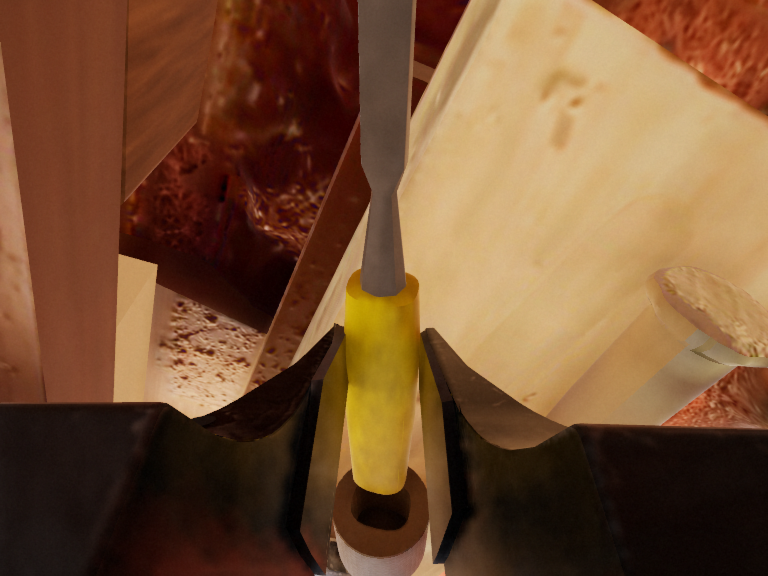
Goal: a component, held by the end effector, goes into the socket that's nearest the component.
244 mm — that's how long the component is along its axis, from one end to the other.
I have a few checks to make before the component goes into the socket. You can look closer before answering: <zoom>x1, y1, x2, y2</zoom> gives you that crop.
<zoom>270, 340, 500, 570</zoom>
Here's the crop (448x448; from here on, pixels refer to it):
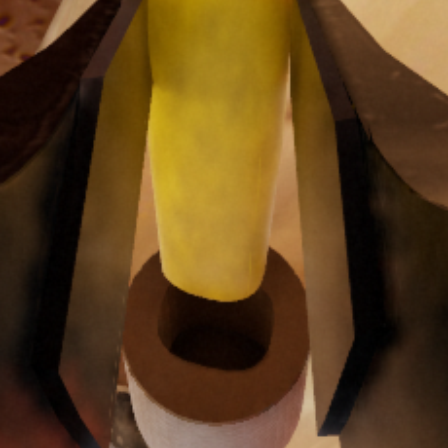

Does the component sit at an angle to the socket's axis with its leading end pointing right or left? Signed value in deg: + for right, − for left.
-1

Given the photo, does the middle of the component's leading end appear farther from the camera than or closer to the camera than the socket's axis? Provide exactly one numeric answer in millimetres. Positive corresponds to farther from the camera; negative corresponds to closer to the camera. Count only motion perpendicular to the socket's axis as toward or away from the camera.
6.3

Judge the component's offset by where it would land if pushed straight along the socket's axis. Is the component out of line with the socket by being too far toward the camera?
No

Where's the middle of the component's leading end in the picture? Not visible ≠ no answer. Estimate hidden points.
(214, 270)

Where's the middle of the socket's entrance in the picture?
(216, 318)

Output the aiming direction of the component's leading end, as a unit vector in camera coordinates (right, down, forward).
[-0.01, 0.76, 0.65]

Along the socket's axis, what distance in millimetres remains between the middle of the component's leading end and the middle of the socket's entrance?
9.9 mm

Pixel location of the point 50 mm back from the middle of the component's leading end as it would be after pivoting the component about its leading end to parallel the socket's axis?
(211, 141)

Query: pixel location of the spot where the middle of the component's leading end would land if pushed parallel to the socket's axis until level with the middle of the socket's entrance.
(214, 291)

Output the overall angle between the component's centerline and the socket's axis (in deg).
1°
